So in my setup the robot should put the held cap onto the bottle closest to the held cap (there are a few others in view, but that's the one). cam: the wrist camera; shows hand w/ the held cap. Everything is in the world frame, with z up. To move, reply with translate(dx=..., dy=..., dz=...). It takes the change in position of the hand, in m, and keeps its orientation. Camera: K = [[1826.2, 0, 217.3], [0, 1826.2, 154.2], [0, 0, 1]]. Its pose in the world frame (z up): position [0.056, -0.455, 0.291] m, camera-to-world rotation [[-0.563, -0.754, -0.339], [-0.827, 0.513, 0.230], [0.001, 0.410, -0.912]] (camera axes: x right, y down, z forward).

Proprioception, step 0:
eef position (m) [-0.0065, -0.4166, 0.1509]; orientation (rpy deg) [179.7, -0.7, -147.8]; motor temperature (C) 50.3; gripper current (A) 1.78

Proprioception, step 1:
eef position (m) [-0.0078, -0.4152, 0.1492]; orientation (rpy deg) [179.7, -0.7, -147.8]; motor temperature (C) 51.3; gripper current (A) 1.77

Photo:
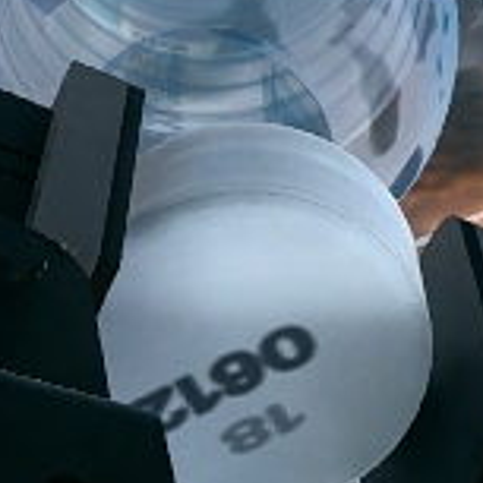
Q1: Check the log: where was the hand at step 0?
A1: [-0.0065, -0.4166, 0.1509]

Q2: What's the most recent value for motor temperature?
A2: 51.3 C

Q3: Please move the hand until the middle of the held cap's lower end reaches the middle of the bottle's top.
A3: translate(dx=0.0047, dy=0.0017, dz=-0.0046)

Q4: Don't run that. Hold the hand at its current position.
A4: translate(dx=0.0000, dy=0.0000, dz=0.0000)
